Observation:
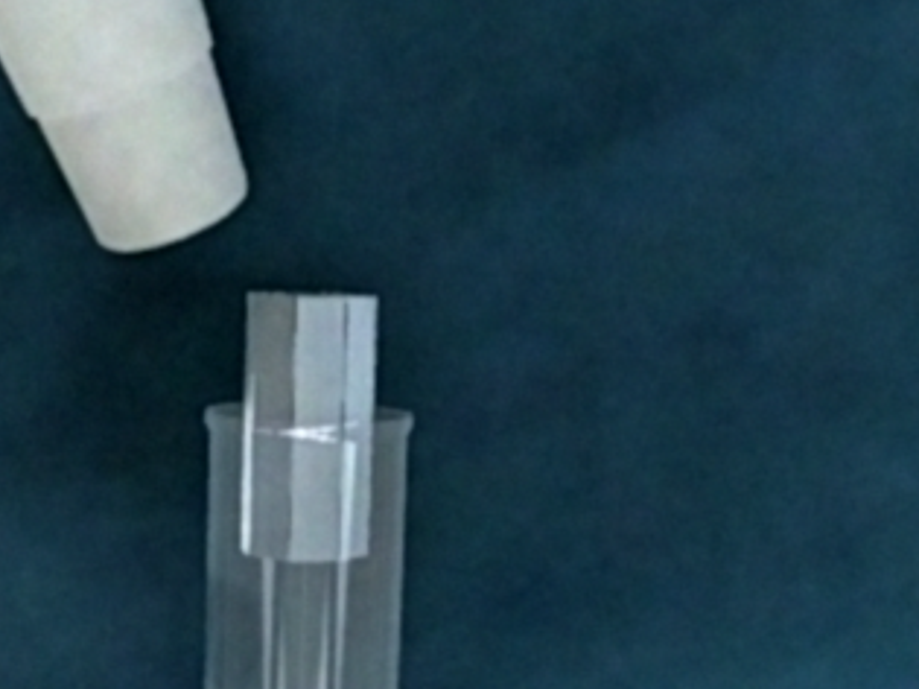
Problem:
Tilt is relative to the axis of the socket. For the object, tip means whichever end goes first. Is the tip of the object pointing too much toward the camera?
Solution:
No

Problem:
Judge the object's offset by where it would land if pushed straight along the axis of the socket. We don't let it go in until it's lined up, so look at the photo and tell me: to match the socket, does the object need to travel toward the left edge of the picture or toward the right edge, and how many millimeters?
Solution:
Toward the left edge, 9.4 mm

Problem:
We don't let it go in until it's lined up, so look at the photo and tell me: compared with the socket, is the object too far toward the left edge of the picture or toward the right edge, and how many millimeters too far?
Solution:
Toward the right edge, 9.4 mm

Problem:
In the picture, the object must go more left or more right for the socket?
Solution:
More left

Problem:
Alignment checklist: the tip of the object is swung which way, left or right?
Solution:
right

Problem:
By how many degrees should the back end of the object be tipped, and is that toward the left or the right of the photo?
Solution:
22°, toward the right.

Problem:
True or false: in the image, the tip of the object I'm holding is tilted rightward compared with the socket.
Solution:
True
